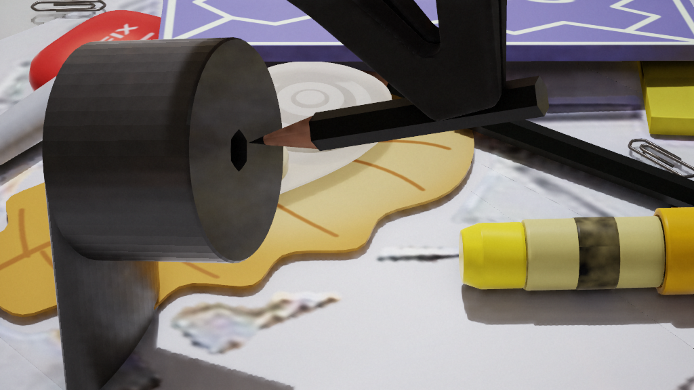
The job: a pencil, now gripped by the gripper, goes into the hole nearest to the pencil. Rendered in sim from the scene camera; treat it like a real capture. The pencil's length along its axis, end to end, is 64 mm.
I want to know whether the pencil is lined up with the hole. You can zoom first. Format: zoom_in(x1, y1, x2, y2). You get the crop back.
zoom_in(150, 0, 380, 230)
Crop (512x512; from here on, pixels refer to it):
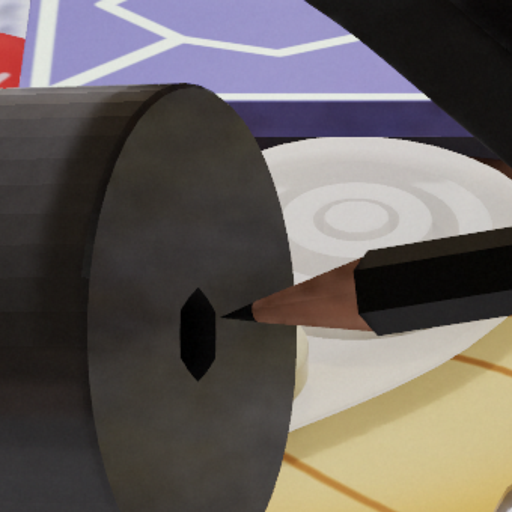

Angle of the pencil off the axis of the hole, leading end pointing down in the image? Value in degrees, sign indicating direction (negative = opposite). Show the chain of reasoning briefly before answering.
Leading end at (219, 317)
20 mm back along its center line: (411, 287)
If it were straight, that would be at (419, 316)
The difference has a component of 29.6 px up in the image
At about 11.02 px/mm, that's 29.6 / 11.02 = 2.7 mm
Its back end leans asin(2.7 / 20) = 8° that way, so its leading end points down in the image
=> 8

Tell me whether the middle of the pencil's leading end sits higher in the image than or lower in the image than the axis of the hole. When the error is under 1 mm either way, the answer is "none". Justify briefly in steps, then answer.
Leading end at (219, 317), hole at (198, 334)
Gap along the axis ≈ 2.7 mm
Pushed straight in, it lands at (193, 317)
Its miss has a component of 16.7 px up in the image
Scale that way ≈ 10.74 px/mm
Offset = 16.7 / 10.74 = 1.6 mm
=> Higher

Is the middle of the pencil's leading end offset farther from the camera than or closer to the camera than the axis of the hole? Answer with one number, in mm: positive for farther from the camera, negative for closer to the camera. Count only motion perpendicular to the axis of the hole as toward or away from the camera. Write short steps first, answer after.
Leading end at (219, 317), hole at (198, 334)
Gap along the axis ≈ 2.7 mm
Pushed straight in, it lands at (193, 317)
Its miss has a component of 4.6 px closer to the camera
Scale that way ≈ 4.57 px/mm
Offset = 4.6 / 4.57 = 1.0 mm
=> -1.0

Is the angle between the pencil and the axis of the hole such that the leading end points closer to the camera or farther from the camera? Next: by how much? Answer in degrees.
Farther, 4 deg

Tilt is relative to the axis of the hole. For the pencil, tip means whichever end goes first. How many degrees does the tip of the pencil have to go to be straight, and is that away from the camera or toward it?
4°, toward the camera

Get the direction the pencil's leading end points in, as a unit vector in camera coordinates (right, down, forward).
[-0.90, 0.13, 0.43]

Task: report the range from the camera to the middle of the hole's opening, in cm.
37.1 cm
